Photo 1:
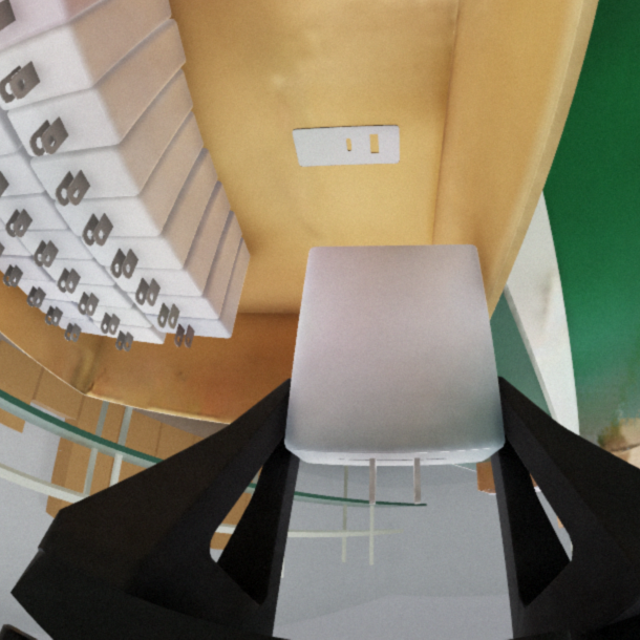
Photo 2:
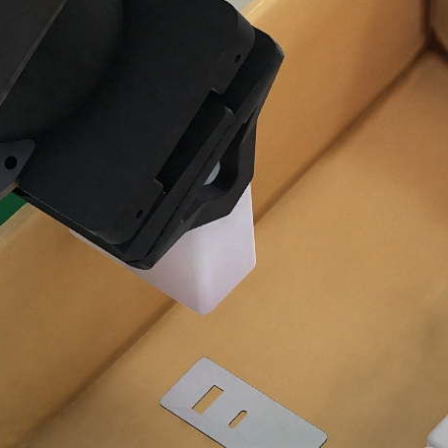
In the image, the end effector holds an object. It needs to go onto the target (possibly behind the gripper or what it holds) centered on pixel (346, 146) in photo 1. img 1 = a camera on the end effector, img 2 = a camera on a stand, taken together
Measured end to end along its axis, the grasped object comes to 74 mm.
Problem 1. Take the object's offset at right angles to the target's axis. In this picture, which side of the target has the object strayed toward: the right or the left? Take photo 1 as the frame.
It has strayed toward the right.

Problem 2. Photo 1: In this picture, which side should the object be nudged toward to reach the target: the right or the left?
It should be nudged toward the left.

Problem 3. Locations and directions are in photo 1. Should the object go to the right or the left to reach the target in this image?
The left

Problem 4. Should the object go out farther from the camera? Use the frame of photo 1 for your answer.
Yes

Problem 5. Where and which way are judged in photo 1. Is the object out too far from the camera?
No
